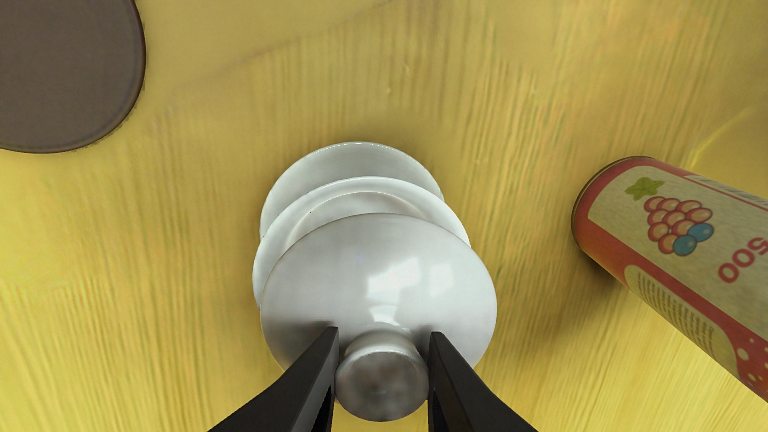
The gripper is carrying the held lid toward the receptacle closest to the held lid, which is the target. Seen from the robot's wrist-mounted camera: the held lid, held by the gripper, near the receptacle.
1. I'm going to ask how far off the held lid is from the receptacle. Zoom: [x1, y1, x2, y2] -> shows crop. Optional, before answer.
[180, 2, 610, 432]
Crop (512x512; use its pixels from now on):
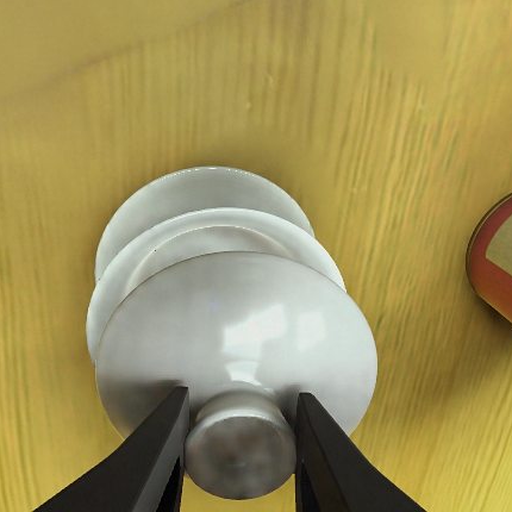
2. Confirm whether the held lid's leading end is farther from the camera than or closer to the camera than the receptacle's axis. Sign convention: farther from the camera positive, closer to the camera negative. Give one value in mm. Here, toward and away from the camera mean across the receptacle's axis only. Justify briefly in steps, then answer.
Leading end at (237, 376), receptacle at (221, 332)
Gap along the axis ≈ 33.3 mm
Pushed straight in, it lands at (222, 313)
Its miss has a component of 18.3 px closer to the camera
Scale that way ≈ 2.57 px/mm
Offset = 18.3 / 2.57 = 7.1 mm
So: -7.1
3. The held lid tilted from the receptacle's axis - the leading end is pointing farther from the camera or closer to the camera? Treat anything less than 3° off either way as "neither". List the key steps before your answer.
If it were straight, the held lid would be seen about 39° from end-on
It's seen about 37° from end-on
Its tail end leans 39 - 37 = 2° closer to the camera, so its leading end points farther from the camera
So: neither
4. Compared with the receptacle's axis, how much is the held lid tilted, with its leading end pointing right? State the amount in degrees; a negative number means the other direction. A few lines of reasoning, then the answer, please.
Leading end at (237, 376)
20 mm back along its center line: (239, 430)
If it were straight, that would be at (250, 430)
The difference has a component of 10.2 px left
At about 4.32 px/mm, that's 10.2 / 4.32 = 2.4 mm
Its tail end leans asin(2.4 / 20) = 7° that way, so its leading end points right
So: 7
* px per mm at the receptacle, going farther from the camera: 2.5
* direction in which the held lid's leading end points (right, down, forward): [-0.04, -0.40, 0.92]
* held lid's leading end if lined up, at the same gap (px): (236, 398)
